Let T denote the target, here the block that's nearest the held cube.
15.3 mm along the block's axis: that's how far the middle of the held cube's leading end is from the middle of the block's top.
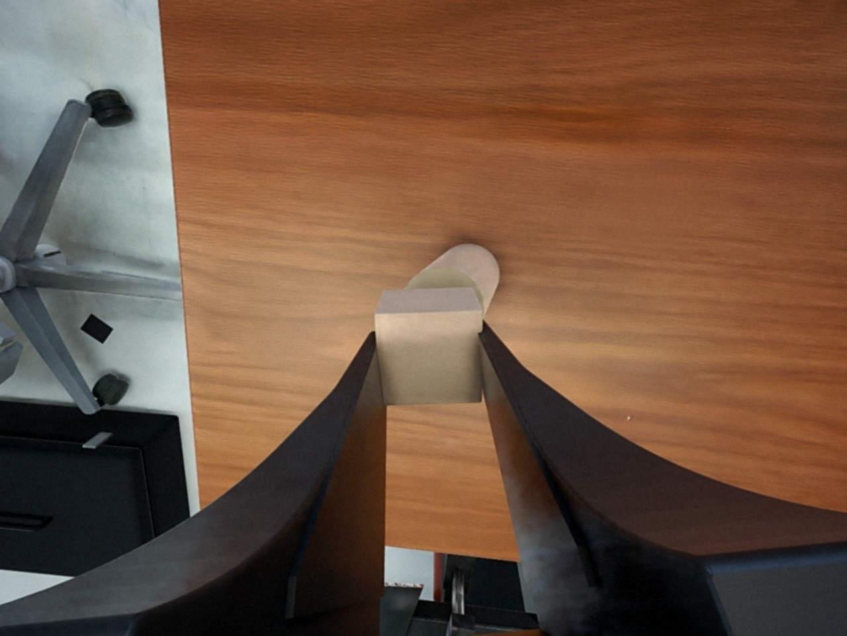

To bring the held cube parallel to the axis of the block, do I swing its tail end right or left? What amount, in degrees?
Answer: 4° left
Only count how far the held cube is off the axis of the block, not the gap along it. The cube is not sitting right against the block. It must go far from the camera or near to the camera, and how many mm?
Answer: Near to the camera, by 3.2 mm.
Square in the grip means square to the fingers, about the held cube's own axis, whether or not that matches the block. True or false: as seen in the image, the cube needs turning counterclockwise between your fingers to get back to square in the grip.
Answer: True
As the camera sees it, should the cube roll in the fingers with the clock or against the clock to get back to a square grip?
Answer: against the clock
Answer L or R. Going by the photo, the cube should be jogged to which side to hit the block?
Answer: R
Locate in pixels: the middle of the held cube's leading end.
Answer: [429, 328]
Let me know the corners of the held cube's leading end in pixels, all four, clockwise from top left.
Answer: [382, 289], [473, 286], [472, 366], [387, 368]
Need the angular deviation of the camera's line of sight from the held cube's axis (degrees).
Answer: 19
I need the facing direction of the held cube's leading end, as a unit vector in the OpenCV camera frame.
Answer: [0.00, -0.30, 0.95]
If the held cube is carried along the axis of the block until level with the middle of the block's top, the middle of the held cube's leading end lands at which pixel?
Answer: [431, 315]
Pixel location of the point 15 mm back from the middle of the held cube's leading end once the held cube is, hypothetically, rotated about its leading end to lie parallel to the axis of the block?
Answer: [426, 344]
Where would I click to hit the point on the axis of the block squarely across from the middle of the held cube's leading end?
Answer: [440, 321]
